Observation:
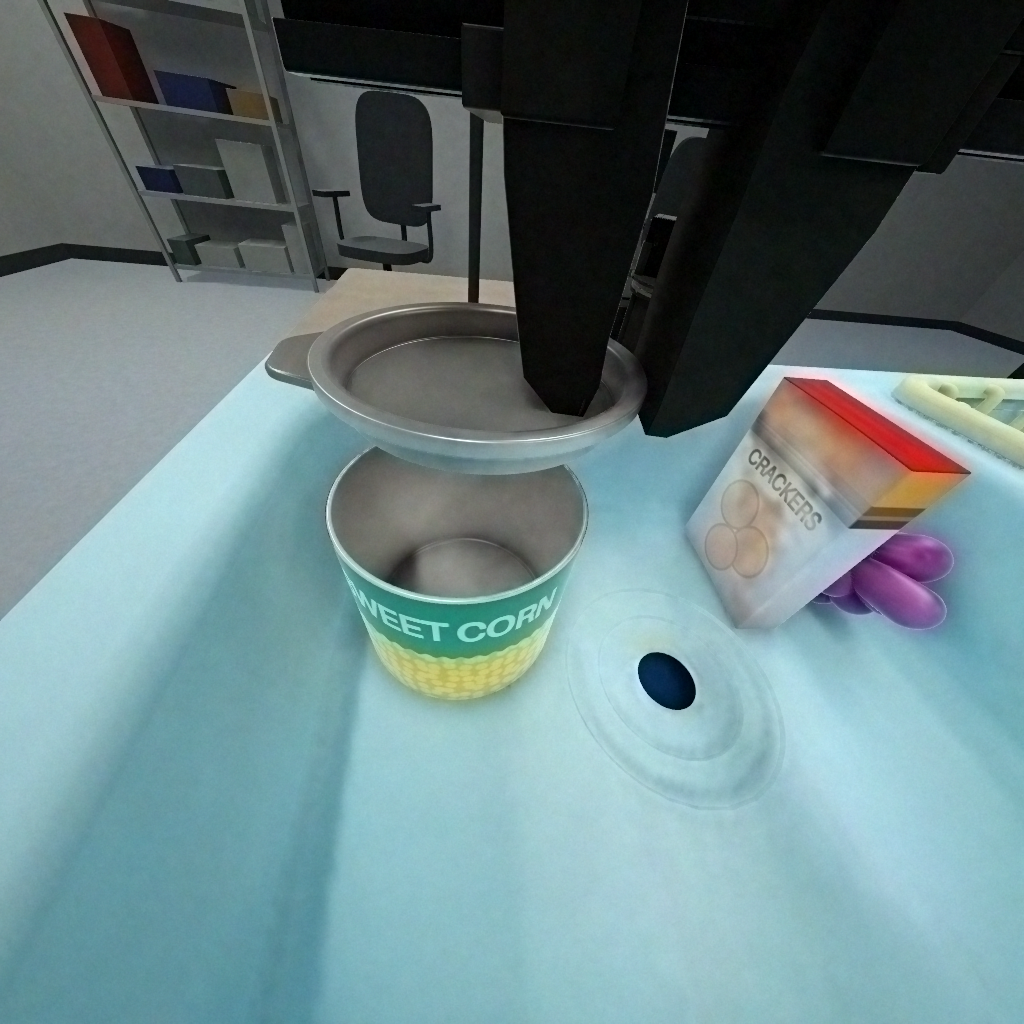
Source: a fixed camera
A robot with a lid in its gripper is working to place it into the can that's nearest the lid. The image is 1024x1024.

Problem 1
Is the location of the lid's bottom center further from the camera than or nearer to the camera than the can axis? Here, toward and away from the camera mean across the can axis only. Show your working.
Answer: Bottom at (484, 393), can at (463, 490)
Gap along the axis ≈ 21.2 mm
Pushed straight in, it lands at (480, 472)
Its miss has a component of 18.6 px further from the camera
Scale that way ≈ 2.63 px/mm
Offset = 18.6 / 2.63 = 7.1 mm
Final answer: Further
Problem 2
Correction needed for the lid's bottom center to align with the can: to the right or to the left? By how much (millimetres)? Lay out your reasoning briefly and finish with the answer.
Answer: Bottom at (484, 393), can at (463, 490)
Gap along the axis ≈ 21.2 mm
Pushed straight in, it lands at (480, 472)
Its miss has a component of 16.2 px to the right
Scale that way ≈ 4.1 px/mm
Offset = 16.2 / 4.1 = 4.0 mm
Final answer: Left, 4.0 mm
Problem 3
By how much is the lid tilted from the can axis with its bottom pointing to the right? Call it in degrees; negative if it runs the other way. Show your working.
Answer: Bottom at (484, 393)
10 mm back along its center line: (485, 343)
If it were straight, that would be at (486, 343)
The difference has a component of 0.6 px to the left
At about 5.29 px/mm, that's 0.6 / 5.29 = 0.1 mm
Its upper end leans asin(0.1 / 10) = 1° that way, so its bottom points to the right
Final answer: 1
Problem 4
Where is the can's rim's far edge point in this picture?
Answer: (467, 425)
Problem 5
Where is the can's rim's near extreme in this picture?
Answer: (458, 597)
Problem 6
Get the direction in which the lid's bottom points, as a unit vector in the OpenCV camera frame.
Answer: [-0.09, 0.70, 0.71]
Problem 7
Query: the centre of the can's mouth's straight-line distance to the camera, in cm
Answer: 8.3 cm
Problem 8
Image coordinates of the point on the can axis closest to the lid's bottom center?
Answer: (464, 409)
